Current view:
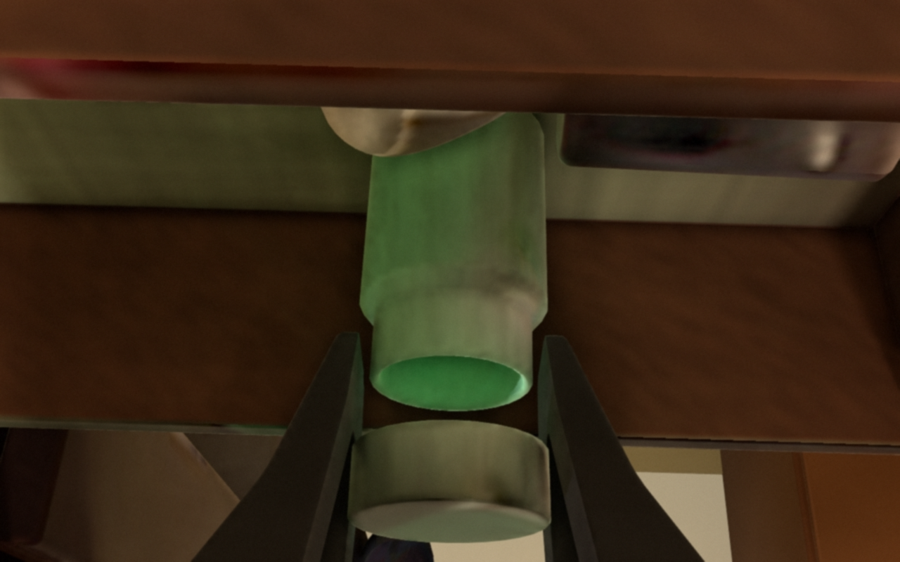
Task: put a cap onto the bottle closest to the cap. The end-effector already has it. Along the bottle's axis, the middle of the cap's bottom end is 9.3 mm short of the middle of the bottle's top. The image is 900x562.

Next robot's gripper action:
Shift the cap 2.9 mm to the near side. Then guide it straight on.
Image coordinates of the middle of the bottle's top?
(451, 384)
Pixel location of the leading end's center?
(450, 450)
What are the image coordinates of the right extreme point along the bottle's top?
(533, 387)
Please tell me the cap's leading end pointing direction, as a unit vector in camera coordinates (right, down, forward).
[0.02, -0.89, 0.46]
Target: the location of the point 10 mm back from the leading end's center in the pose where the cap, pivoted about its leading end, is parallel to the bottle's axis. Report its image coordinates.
(448, 517)
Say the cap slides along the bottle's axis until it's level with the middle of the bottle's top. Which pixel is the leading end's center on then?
(452, 391)
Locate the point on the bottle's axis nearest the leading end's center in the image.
(449, 444)
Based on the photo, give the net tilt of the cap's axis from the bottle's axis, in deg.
0.7 deg
